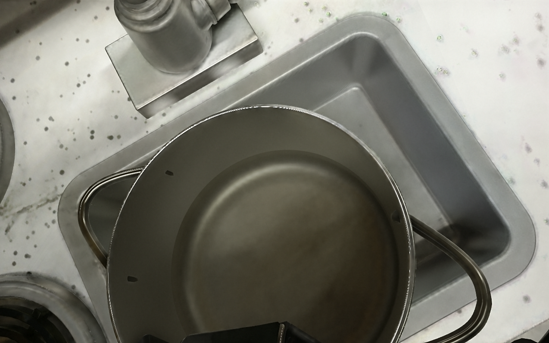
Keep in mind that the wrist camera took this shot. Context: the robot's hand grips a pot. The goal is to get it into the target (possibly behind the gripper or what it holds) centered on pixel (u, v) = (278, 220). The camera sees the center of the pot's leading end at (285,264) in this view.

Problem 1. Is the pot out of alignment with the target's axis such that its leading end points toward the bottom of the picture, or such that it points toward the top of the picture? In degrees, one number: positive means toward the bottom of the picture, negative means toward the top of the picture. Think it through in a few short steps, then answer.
Leading end at (285,264)
50 mm back along its center line: (254,255)
If it were straight, that would be at (273,271)
The difference has a component of 15.6 px toward the top of the picture
At about 2.44 px/mm, that's 15.6 / 2.44 = 6.4 mm
Its rear end leans asin(6.4 / 50) = 7° that way, so its leading end points toward the bottom of the picture
Final answer: 7
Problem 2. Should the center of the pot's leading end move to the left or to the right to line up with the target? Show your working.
Leading end at (285,264), target at (278,220)
Gap along the axis ≈ 30.1 mm
Pushed straight in, it lands at (290,261)
Its miss has a component of 11.7 px to the right
Scale that way ≈ 1.65 px/mm
Offset = 11.7 / 1.65 = 7.1 mm
Final answer: Left
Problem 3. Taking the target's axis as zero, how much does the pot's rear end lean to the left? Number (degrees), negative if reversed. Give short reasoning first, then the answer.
Leading end at (285,264)
50 mm back along its center line: (254,255)
If it were straight, that would be at (273,271)
The difference has a component of 19.5 px to the left
At about 2.36 px/mm, that's 19.5 / 2.36 = 8.3 mm
Its rear end leans asin(8.3 / 50) = 10° that way, so its leading end points to the right
Final answer: 10
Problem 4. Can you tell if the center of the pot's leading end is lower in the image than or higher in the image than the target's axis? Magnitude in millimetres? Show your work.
Leading end at (285,264), target at (278,220)
Gap along the axis ≈ 30.1 mm
Pushed straight in, it lands at (290,261)
Its miss has a component of 41.5 px toward the bottom of the picture
Scale that way ≈ 1.67 px/mm
Offset = 41.5 / 1.67 = 24.9 mm
Final answer: Lower, 24.9 mm
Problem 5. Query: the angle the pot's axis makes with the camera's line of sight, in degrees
16°
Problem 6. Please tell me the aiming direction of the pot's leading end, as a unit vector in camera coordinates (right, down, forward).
[0.29, 0.28, 0.92]
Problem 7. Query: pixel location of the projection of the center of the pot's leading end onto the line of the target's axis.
(271,217)
